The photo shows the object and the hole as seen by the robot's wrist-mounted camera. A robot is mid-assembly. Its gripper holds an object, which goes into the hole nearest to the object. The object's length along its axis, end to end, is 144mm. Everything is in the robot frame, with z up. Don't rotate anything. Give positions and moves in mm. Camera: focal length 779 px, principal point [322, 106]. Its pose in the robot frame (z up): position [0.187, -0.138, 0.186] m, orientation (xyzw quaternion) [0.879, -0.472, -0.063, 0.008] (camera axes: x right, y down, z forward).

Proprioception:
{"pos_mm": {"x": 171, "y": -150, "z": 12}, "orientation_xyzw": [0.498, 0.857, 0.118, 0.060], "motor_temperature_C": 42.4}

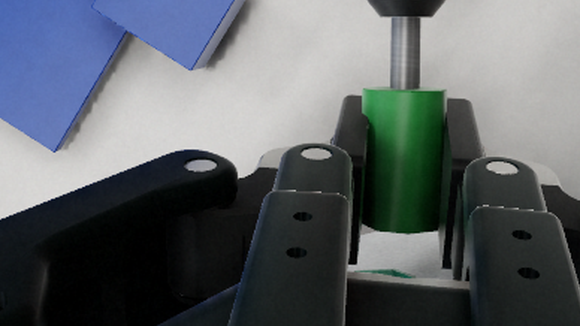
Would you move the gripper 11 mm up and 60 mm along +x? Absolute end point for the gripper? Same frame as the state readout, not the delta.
{"x": 231, "y": -150, "z": 23}

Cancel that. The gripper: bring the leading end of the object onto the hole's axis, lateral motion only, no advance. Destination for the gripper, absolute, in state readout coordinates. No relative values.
{"x": 164, "y": -142, "z": 16}
